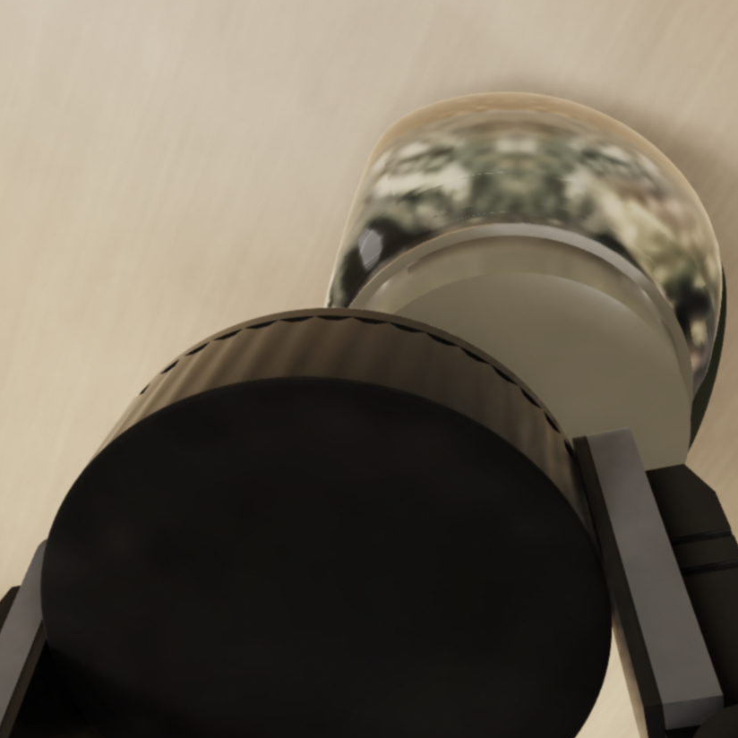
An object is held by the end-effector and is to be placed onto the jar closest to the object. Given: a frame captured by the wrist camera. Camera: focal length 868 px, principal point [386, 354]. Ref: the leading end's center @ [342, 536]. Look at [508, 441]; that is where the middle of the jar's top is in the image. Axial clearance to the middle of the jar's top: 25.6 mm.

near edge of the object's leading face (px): [337, 306]
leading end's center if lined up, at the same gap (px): [522, 538]
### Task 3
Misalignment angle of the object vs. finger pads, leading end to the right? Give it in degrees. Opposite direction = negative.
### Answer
0.0
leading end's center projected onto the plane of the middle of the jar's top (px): [360, 441]
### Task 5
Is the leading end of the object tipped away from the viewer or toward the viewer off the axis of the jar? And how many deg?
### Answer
away, 0.2°
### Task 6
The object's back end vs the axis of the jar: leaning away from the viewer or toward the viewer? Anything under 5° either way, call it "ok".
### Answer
ok
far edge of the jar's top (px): [499, 587]
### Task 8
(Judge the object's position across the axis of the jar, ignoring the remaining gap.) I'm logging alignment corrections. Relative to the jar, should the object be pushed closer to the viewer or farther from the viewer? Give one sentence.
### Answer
It should be pushed closer to the viewer.
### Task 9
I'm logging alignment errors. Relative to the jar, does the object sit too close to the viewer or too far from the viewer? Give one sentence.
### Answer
It sits too far from the viewer.
